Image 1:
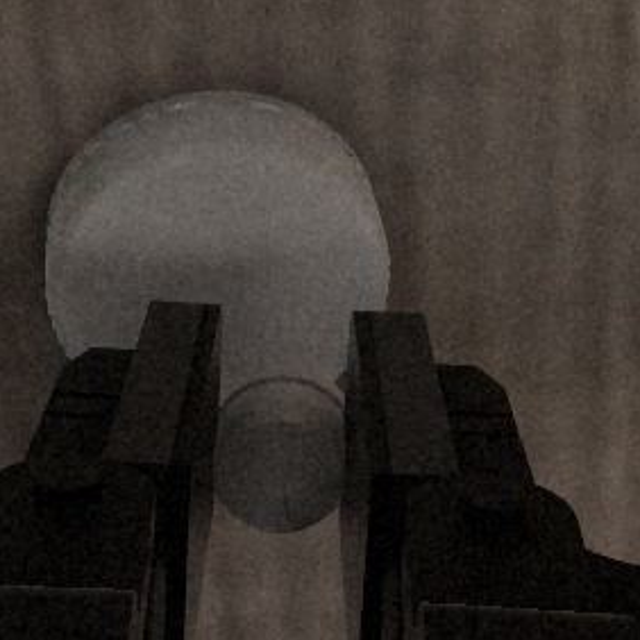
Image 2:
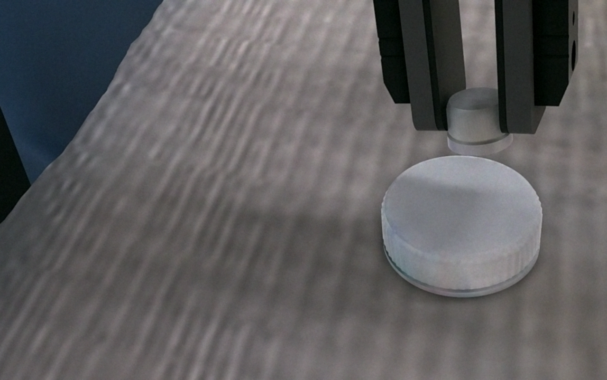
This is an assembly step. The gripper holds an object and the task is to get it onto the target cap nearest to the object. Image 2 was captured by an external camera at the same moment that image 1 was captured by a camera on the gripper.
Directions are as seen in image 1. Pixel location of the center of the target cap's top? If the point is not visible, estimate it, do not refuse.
(221, 296)

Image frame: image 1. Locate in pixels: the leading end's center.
(282, 427)

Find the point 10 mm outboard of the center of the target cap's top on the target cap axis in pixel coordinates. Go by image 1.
(229, 349)

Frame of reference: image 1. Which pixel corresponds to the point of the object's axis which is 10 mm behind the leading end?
(279, 477)

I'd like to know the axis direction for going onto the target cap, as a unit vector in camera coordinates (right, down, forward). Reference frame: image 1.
[-0.14, -0.47, 0.87]

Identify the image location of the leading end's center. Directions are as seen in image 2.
(480, 141)

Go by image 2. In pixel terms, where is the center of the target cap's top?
(460, 202)

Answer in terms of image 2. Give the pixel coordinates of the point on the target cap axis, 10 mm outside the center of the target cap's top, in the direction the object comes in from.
(461, 170)

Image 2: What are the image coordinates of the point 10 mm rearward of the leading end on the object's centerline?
(476, 100)

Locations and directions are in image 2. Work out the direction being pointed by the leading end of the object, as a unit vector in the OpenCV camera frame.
[0.18, 0.87, 0.47]

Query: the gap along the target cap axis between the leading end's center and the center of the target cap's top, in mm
21.0

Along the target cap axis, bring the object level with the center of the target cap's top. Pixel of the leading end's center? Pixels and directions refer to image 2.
(477, 210)

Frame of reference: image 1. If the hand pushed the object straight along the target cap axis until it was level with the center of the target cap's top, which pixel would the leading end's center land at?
(260, 309)

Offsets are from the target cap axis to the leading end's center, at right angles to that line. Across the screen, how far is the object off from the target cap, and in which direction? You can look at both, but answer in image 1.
4.0 mm to the right

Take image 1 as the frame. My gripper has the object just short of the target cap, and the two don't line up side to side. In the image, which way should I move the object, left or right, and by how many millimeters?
Left, 4.0 mm

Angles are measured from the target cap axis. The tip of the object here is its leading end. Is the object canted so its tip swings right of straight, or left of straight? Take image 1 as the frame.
Right

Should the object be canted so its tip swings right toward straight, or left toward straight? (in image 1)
Left

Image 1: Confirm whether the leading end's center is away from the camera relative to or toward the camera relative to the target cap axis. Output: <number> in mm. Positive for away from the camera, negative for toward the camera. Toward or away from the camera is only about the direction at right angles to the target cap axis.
+2.7

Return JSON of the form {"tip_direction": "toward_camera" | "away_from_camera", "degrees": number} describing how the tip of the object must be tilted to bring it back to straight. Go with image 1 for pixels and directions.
{"tip_direction": "toward_camera", "degrees": 12}

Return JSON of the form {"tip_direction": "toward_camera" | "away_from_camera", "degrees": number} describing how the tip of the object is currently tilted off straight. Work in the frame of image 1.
{"tip_direction": "away_from_camera", "degrees": 12}
